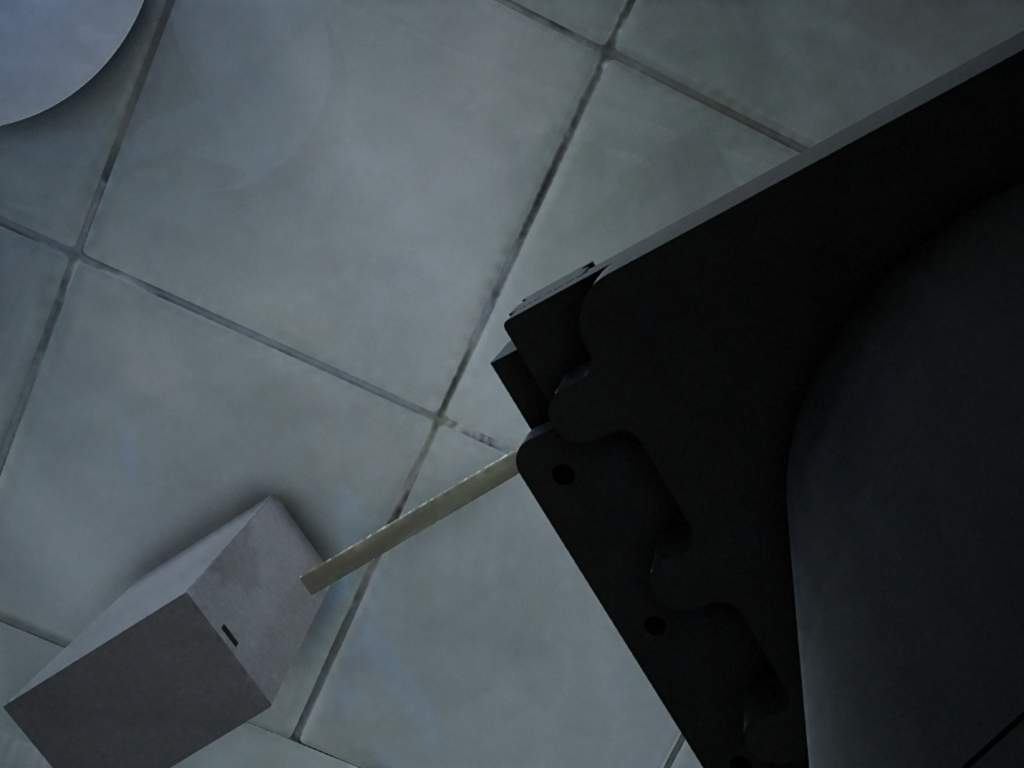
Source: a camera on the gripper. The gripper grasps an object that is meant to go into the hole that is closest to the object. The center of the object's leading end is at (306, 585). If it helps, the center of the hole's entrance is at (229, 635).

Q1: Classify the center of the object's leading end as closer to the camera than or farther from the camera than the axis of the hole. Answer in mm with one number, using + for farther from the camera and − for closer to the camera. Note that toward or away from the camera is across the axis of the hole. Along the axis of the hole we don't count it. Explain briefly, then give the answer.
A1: Leading end at (306, 585), hole at (229, 635)
Gap along the axis ≈ 19.7 mm
Pushed straight in, it lands at (232, 631)
Its miss has a component of 4.7 px farther from the camera
Scale that way ≈ 2.42 px/mm
Offset = 4.7 / 2.42 = 1.9 mm
=> 1.9
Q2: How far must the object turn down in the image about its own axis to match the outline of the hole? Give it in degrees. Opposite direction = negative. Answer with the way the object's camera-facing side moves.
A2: -1
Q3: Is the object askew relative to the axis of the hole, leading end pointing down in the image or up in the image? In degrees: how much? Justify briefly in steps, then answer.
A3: Leading end at (306, 585)
30 mm back along its center line: (422, 517)
If it were straight, that would be at (420, 515)
The difference has a component of 2.6 px down in the image
At about 4.62 px/mm, that's 2.6 / 4.62 = 0.6 mm
Its rear end leans asin(0.6 / 30) = 1° that way, so its leading end points up in the image
=> 1 deg up
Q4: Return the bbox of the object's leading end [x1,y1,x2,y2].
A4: [299, 575, 312, 595]
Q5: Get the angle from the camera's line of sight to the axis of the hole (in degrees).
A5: 61
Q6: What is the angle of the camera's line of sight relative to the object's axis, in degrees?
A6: 68
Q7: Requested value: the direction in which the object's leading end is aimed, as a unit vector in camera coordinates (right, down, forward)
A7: [-0.86, 0.51, 0.05]
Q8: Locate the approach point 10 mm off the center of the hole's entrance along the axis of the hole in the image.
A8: (267, 612)
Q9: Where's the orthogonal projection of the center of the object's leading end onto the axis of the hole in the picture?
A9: (304, 589)
